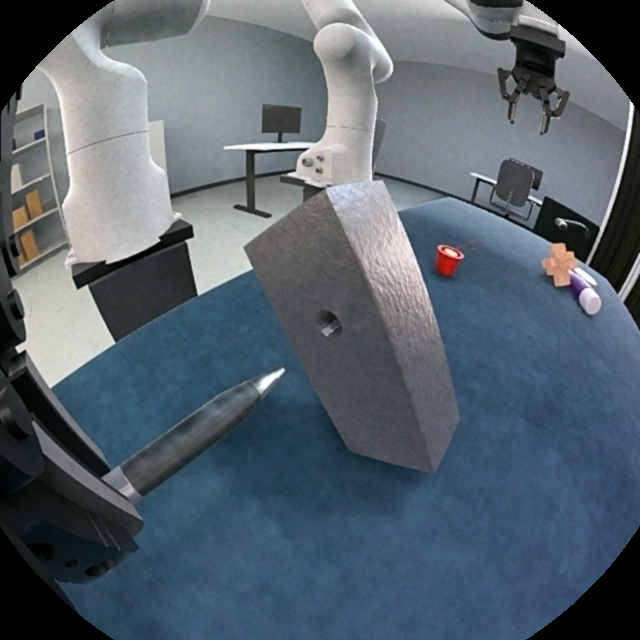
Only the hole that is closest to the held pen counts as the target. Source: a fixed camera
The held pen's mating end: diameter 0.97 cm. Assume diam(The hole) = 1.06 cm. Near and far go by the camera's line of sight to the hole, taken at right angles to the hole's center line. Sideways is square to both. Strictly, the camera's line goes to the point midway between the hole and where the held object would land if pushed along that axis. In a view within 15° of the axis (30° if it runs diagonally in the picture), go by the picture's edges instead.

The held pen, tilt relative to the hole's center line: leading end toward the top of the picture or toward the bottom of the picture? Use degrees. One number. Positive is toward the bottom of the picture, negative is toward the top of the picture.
1
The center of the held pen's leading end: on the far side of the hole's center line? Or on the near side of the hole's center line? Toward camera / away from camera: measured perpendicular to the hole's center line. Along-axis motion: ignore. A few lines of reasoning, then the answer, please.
Leading end at (281, 369), hole at (328, 324)
Gap along the axis ≈ 18.8 mm
Pushed straight in, it lands at (319, 338)
Its miss has a component of 15.8 px to the far side
Scale that way ≈ 1.81 px/mm
Offset = 15.8 / 1.81 = 8.7 mm
Answer: far side
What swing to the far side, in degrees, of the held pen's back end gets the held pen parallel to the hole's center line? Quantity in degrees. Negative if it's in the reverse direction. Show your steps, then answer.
Leading end at (281, 369)
50 mm back along its center line: (144, 472)
If it were straight, that would be at (149, 473)
The difference has a component of 4.3 px to the near side
At about 0.74 px/mm, that's 4.3 / 0.74 = 5.8 mm
Its back end leans asin(5.8 / 50) = 7° that way, so its leading end points to the far side
Answer: 7
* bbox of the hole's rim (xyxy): [315, 309, 342, 338]
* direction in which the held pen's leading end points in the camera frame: [0.58, -0.40, 0.71]
